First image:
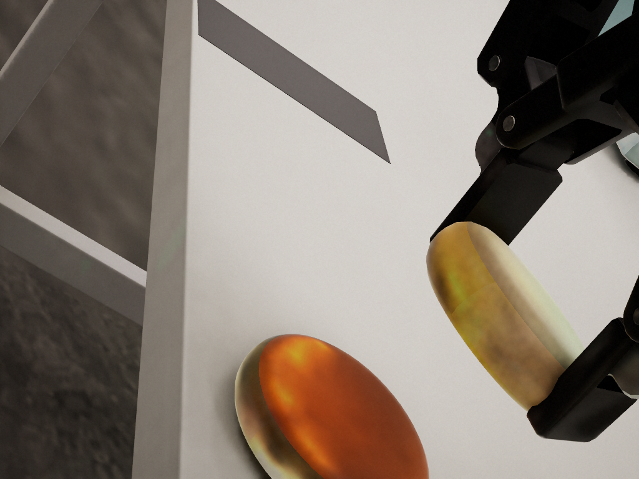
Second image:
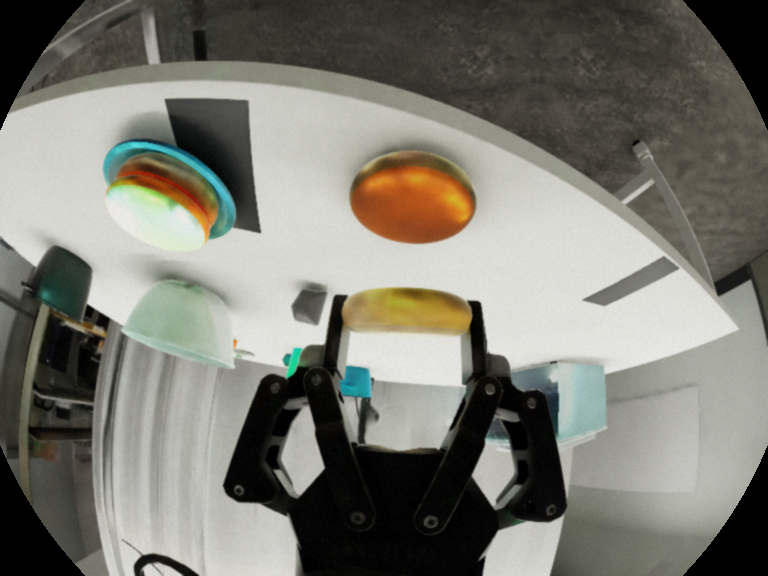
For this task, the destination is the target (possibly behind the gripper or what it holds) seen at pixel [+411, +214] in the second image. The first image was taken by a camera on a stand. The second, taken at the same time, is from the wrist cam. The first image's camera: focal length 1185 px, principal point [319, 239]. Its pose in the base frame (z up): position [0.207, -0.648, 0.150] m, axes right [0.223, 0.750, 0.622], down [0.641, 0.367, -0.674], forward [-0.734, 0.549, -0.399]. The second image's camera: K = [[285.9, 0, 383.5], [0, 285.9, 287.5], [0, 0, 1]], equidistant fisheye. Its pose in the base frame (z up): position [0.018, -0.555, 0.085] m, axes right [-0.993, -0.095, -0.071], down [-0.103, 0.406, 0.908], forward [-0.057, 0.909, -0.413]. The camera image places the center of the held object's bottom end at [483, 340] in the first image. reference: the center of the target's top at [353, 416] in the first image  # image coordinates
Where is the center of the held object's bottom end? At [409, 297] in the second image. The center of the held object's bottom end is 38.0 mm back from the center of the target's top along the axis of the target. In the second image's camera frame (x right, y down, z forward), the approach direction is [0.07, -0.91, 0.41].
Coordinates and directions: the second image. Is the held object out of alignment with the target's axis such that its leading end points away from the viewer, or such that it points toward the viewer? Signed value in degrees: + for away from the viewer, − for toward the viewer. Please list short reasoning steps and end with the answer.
If it were straight, the held object would be seen about 67° from end-on
It's seen about 79° from end-on
Its back end leans 79 - 67 = 12° away from the viewer, so its leading end points toward the viewer
Answer: -12
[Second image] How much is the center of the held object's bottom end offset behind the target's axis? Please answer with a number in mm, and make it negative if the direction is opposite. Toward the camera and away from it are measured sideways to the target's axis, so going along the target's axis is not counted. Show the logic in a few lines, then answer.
The second image: leading end at [409, 297], target at [411, 214]
The first image: leading end at [483, 340], target at [353, 416]
Let g be the gap along the axis, d the offset away from the second image's camera, and s the offset to the right in the second image
s ≈ 0.2 mm
In the second image it looks 40.1 mm out along the axis: 0.77 g + 0.63 d = 40.1
In the first image it looks 9.9 mm across the axis (down is positive): 0.59 d - 0.81 s = 9.9
Solving: g = 38.1 mm, d = 17.1 mm
Answer: 17.1
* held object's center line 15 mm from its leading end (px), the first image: [527, 307]
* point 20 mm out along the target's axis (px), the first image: [400, 370]
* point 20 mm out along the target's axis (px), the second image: [410, 247]
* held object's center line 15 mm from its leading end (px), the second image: [407, 327]
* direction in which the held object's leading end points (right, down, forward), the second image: [0.06, -0.98, 0.21]
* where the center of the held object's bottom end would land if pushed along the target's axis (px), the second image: [411, 233]
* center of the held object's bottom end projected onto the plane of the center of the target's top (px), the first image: [393, 425]
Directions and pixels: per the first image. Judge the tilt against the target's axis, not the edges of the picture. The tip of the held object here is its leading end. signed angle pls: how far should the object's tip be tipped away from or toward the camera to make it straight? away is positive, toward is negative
+10°
